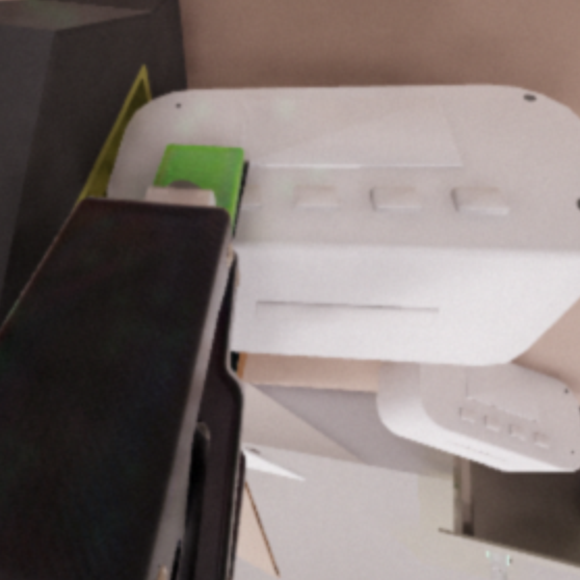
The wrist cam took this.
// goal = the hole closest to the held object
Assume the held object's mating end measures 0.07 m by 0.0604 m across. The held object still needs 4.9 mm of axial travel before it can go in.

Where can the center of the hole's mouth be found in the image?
[123, 217]
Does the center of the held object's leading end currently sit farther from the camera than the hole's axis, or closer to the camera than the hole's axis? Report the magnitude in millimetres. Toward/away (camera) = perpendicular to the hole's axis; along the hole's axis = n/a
Unclear from this view: somewhere between 6.0 mm closer and 4.0 mm farther. I'd look again from closer, or from another side.
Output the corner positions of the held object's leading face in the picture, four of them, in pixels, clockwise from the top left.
[129, 110], [154, 226], [137, 314], [99, 204]
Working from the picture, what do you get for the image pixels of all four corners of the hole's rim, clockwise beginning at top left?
[142, 76], [164, 189], [106, 344], [51, 268]
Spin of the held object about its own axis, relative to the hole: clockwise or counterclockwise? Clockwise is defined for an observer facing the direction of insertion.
clockwise
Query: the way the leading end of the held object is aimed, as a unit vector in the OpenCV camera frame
[-0.99, -0.02, 0.13]
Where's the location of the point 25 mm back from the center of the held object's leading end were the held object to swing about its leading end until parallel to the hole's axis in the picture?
[201, 231]
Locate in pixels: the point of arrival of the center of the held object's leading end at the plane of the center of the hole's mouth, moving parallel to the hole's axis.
[120, 215]
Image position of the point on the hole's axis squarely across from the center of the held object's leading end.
[136, 220]
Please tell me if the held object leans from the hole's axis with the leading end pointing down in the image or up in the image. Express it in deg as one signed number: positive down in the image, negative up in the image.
+10.2
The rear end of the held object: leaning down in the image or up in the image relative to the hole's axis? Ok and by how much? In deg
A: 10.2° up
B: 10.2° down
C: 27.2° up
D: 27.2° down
A
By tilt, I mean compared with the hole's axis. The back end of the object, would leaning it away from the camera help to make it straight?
No
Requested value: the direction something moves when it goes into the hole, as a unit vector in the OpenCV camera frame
[-0.96, -0.20, 0.20]
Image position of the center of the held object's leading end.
[133, 217]
